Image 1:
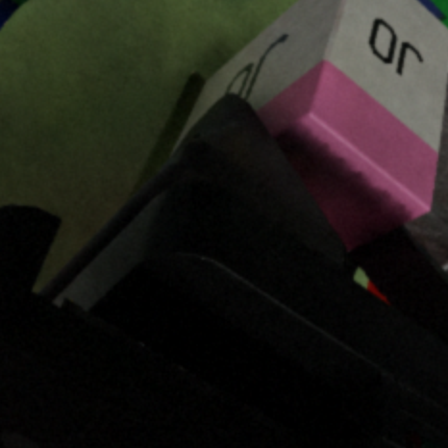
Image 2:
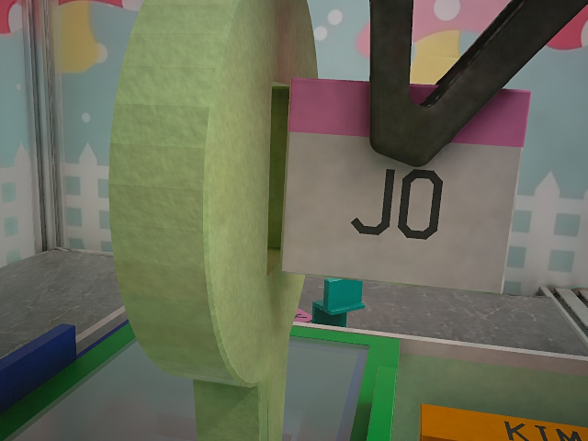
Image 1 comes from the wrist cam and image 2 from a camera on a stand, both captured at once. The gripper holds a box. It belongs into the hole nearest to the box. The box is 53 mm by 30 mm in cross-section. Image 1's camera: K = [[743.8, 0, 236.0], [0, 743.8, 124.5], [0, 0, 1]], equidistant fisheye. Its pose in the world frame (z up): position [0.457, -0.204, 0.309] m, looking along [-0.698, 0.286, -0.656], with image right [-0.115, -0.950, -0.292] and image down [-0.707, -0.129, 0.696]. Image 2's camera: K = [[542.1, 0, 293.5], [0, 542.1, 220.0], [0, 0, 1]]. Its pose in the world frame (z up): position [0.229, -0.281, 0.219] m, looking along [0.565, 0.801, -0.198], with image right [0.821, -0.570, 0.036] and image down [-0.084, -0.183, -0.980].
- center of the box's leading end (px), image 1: (220, 186)
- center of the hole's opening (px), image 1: (203, 179)
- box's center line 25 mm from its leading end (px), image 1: (283, 143)
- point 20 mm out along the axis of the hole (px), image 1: (255, 150)
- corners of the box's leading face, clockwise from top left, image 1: (205, 80), (290, 145), (236, 306), (131, 237)
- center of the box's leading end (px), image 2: (292, 172)
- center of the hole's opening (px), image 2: (282, 176)
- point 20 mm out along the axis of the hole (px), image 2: (348, 180)
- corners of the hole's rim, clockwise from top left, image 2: (271, 81), (297, 86), (291, 250), (266, 277)
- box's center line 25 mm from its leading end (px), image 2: (378, 179)
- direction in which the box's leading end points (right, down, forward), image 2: [-0.99, -0.09, 0.13]
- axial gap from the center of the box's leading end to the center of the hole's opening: 3.7 mm
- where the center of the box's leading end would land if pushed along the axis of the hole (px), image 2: (280, 172)
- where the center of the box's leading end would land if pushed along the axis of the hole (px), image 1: (211, 191)
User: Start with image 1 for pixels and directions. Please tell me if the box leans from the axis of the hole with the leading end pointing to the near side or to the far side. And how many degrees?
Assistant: far side, 1°
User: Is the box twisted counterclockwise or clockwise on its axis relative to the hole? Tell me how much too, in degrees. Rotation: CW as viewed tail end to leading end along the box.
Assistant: 0°
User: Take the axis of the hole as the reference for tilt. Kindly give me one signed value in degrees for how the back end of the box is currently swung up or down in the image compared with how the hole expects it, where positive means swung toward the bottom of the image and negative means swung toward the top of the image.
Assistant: -4°
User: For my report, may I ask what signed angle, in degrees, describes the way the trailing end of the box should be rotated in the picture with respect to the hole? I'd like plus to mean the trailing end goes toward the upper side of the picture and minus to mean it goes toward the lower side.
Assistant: -4°
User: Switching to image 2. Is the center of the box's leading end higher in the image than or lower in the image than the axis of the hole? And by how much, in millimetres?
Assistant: higher, 1.2 mm
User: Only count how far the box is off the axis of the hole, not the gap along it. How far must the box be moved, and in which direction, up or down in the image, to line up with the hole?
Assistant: 1.2 mm down
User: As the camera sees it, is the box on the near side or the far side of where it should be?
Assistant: the near side
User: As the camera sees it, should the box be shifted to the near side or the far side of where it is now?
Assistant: the far side
